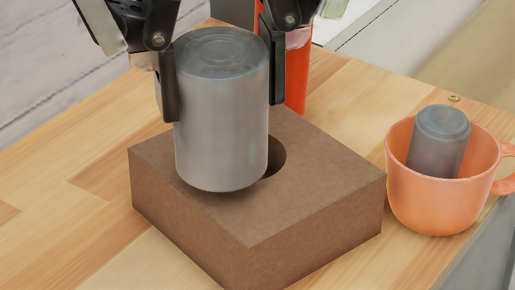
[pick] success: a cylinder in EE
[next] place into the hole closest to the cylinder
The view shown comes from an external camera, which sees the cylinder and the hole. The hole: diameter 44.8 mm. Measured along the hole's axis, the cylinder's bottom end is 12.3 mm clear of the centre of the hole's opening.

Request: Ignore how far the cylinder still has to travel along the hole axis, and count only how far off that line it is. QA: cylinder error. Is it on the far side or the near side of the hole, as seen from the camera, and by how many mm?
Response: Near side, 23.4 mm
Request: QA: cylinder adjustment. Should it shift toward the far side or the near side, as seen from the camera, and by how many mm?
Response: Far side, 23.4 mm
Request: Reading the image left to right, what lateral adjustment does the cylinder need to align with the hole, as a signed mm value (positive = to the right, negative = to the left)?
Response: +9.6 mm
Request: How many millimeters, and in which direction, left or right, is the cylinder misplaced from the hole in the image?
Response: 9.6 mm, left
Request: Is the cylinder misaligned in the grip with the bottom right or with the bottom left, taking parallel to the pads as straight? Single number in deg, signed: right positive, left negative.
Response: 0
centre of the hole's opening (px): (241,154)
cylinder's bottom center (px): (221,163)
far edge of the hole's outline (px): (241,128)
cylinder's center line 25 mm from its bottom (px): (220,120)
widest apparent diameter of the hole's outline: 90 px
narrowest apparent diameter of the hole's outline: 53 px
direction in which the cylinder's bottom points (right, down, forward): [0.00, 0.80, 0.60]
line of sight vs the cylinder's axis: 52°
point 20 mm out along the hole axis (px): (241,121)
